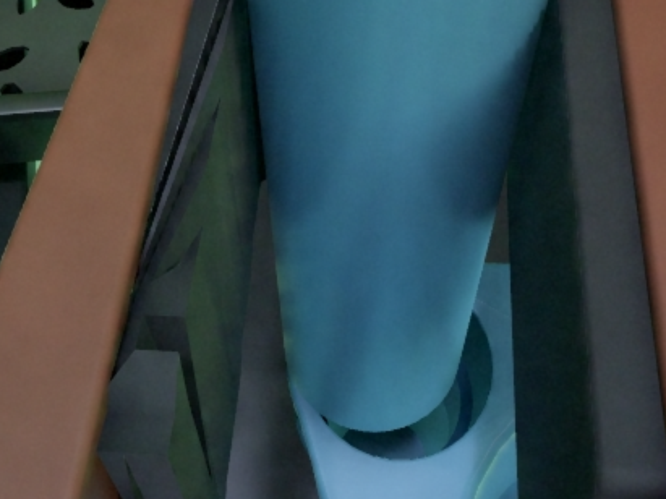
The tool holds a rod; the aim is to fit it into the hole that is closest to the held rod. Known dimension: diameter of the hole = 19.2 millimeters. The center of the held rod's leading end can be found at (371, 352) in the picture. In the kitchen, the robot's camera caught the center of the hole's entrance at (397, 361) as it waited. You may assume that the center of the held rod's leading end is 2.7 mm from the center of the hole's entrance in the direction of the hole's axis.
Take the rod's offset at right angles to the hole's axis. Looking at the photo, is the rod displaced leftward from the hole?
Yes

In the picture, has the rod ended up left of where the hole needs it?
Yes

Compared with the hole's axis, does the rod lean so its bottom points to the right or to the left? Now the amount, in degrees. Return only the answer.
Left, 1°

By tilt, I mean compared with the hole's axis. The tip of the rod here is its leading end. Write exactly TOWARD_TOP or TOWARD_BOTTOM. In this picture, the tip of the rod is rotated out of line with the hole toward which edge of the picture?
TOWARD_BOTTOM

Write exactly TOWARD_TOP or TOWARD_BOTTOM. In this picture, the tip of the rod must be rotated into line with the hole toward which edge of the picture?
TOWARD_TOP
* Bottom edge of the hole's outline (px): (402, 459)
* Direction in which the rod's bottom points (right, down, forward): [0.02, 0.65, 0.76]
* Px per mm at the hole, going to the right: 9.6
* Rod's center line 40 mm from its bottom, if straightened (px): (382, 209)
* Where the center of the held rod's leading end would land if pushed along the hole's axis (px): (370, 359)
